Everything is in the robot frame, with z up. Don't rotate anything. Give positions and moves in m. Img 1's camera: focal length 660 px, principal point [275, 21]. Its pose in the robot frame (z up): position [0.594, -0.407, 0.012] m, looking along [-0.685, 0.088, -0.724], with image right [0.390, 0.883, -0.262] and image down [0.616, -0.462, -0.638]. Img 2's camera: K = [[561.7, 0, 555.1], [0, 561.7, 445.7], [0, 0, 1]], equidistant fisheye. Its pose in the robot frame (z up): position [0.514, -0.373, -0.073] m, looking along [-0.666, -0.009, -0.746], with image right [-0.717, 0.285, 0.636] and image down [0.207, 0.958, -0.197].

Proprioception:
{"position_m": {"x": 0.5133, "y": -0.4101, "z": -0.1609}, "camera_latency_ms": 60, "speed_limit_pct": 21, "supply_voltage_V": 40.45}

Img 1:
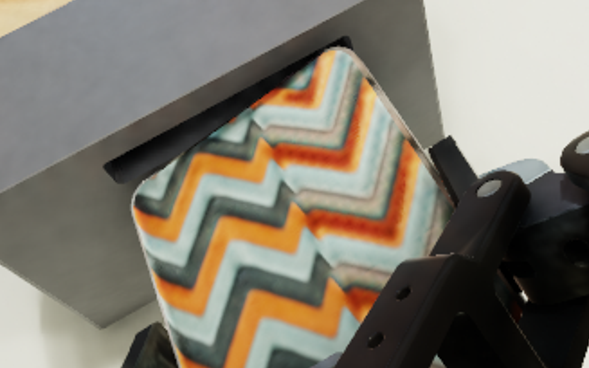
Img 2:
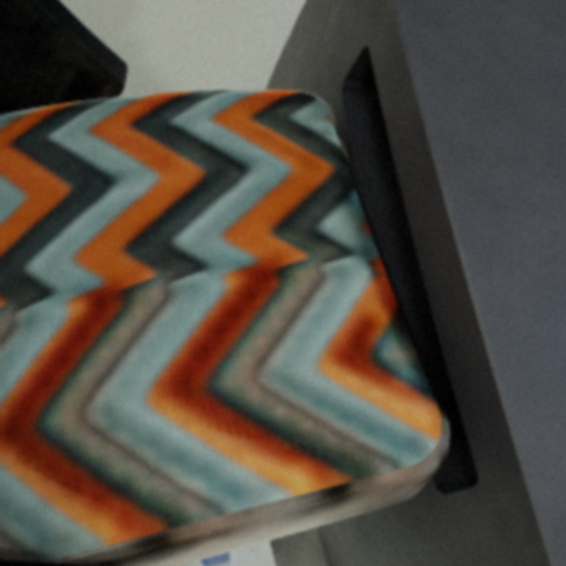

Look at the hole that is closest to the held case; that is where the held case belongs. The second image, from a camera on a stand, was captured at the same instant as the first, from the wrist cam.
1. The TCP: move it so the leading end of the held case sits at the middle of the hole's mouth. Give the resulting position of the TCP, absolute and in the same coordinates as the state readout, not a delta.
{"x": 0.5102, "y": -0.4100, "z": -0.1580}
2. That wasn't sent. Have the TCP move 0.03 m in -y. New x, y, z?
{"x": 0.5133, "y": -0.4401, "z": -0.1609}
